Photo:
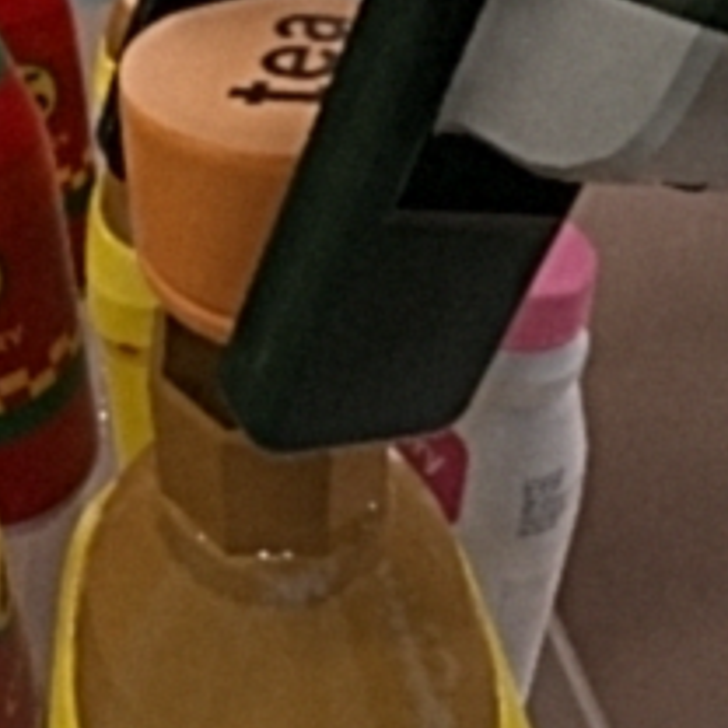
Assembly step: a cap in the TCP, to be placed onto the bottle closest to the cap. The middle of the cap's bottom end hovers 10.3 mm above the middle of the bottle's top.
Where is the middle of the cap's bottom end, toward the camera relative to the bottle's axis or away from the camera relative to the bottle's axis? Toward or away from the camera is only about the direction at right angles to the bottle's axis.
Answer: away
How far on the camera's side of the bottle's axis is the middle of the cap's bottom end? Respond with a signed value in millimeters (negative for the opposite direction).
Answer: -3.4
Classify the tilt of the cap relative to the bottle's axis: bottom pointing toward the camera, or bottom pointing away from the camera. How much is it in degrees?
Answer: 1° away
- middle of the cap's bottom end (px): (291, 240)
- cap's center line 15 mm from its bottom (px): (290, 111)
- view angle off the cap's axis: 50°
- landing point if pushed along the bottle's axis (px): (291, 317)
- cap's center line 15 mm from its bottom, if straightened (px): (290, 110)
